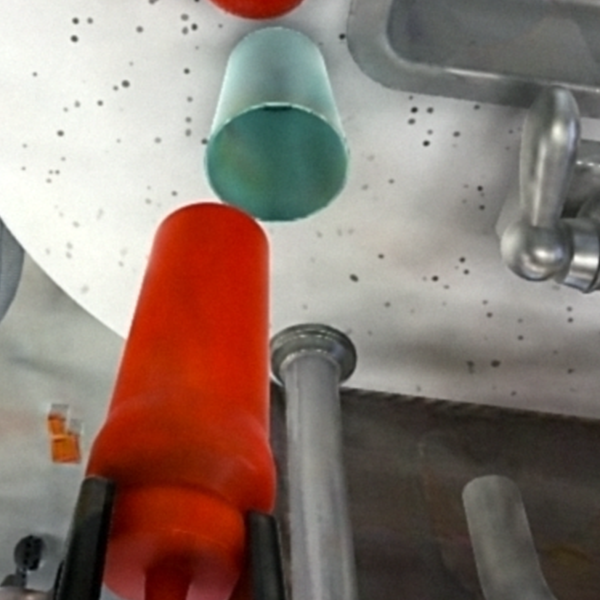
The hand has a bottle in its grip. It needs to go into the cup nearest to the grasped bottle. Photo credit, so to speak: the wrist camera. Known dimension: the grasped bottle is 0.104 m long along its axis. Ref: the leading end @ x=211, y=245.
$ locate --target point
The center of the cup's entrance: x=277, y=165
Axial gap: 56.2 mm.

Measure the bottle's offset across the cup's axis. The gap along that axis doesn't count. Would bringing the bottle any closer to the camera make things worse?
Yes
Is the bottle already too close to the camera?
Yes
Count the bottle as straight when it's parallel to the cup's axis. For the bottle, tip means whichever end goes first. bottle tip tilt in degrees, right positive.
2
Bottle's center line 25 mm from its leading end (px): x=202, y=312
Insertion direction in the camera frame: [0.04, -0.52, 0.86]
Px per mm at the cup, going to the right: 3.0
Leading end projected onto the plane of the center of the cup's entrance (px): x=221, y=133
